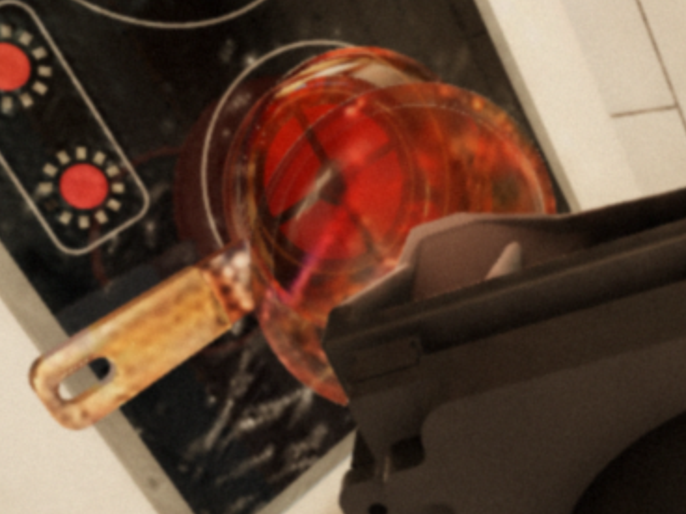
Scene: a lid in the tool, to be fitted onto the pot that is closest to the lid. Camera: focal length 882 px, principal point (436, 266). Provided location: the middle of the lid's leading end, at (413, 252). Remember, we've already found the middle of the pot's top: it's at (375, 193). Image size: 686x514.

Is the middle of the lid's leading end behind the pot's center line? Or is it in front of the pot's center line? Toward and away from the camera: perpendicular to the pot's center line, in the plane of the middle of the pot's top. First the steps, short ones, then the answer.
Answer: Leading end at (413, 252), pot at (375, 193)
Gap along the axis ≈ 48.8 mm
Pushed straight on, it lands at (322, 250)
Its miss has a component of 55.5 px toward the viewer
Scale that way ≈ 2.93 px/mm
Offset = 55.5 / 2.93 = 18.9 mm
=> in front
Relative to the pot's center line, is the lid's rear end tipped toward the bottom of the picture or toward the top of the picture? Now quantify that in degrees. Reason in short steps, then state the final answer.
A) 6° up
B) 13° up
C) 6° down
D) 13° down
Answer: Leading end at (413, 252)
10 mm back along its center line: (431, 262)
If it were straight, that would be at (435, 252)
The difference has a component of 9.4 px toward the bottom of the picture
At about 4.17 px/mm, that's 9.4 / 4.17 = 2.3 mm
Its rear end leans asin(2.3 / 10) = 13° that way, so its leading end points toward the top of the picture
=> D
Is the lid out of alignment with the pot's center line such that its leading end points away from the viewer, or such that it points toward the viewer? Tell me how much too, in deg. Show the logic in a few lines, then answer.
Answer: Leading end at (413, 252)
10 mm back along its center line: (431, 262)
If it were straight, that would be at (435, 252)
The difference has a component of 4.1 px toward the viewer
At about 3.45 px/mm, that's 4.1 / 3.45 = 1.2 mm
Its rear end leans asin(1.2 / 10) = 7° that way, so its leading end points away from the viewer
=> 7° away
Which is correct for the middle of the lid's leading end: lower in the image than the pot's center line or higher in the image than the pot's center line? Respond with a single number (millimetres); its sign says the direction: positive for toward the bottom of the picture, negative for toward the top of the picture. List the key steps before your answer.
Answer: Leading end at (413, 252), pot at (375, 193)
Gap along the axis ≈ 48.8 mm
Pushed straight on, it lands at (322, 250)
Its miss has a component of 55.1 px toward the bottom of the picture
Scale that way ≈ 3.34 px/mm
Offset = 55.1 / 3.34 = 16.5 mm
=> +16.5
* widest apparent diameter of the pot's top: 279 px
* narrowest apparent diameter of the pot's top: 240 px
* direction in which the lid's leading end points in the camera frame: [-0.46, -0.26, 0.85]
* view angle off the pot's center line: 31°
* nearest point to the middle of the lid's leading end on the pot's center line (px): (471, 185)
